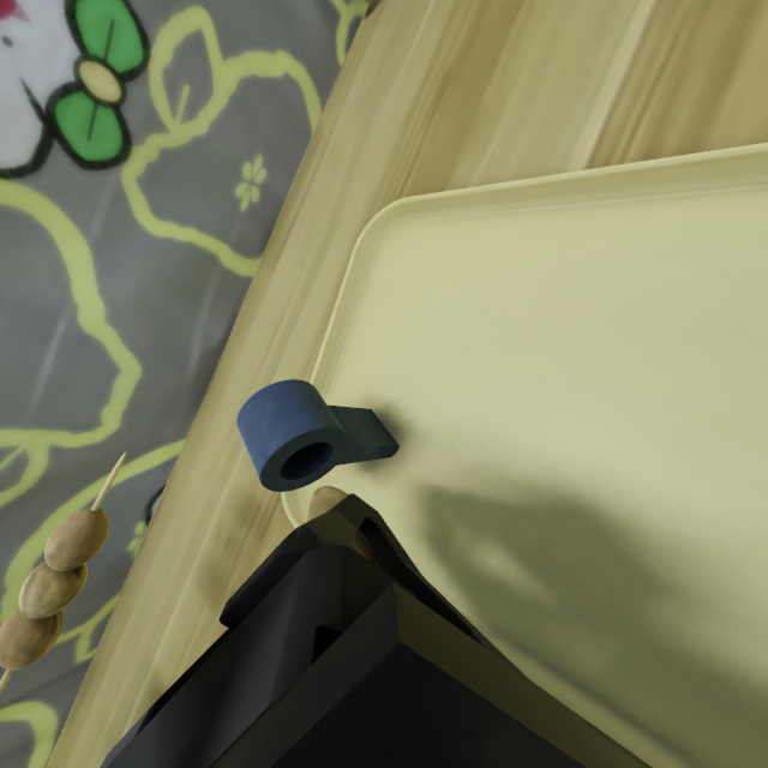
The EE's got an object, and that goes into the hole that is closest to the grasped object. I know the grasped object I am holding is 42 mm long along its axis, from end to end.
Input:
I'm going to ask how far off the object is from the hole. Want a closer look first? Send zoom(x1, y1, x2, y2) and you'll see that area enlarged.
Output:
zoom(230, 400, 360, 530)
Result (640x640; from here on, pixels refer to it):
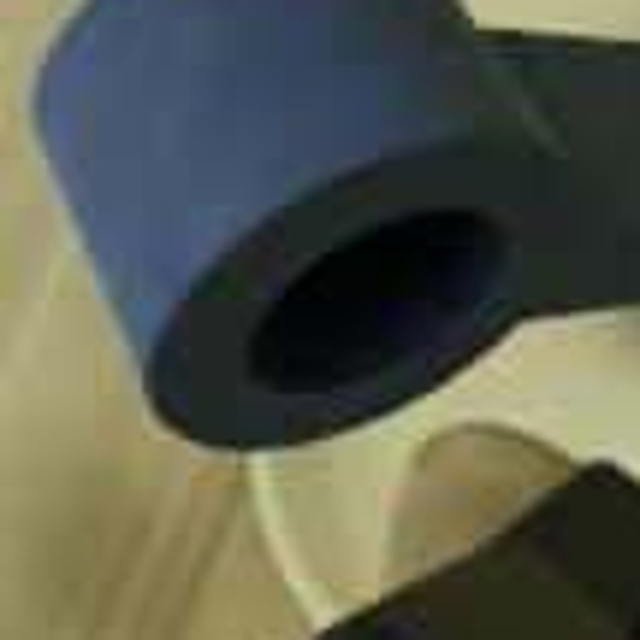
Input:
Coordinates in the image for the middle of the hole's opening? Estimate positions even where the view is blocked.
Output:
(378, 301)
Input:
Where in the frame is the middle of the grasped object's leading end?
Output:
(439, 434)
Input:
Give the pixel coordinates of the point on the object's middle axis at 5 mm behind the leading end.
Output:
(465, 486)
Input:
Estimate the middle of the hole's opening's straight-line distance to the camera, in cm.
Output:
16.1 cm
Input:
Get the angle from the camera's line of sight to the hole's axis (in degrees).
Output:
59
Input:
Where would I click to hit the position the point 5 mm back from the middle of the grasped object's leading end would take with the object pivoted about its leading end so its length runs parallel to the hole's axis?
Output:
(466, 484)
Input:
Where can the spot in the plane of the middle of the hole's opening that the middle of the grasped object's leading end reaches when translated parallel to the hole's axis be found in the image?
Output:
(357, 283)
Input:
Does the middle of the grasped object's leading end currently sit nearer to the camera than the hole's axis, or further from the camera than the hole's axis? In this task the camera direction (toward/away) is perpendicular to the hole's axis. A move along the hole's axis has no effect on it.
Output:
nearer
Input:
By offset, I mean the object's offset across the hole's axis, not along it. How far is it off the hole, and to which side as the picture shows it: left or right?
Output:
0.9 mm to the left
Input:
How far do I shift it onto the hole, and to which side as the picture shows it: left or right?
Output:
0.9 mm to the right
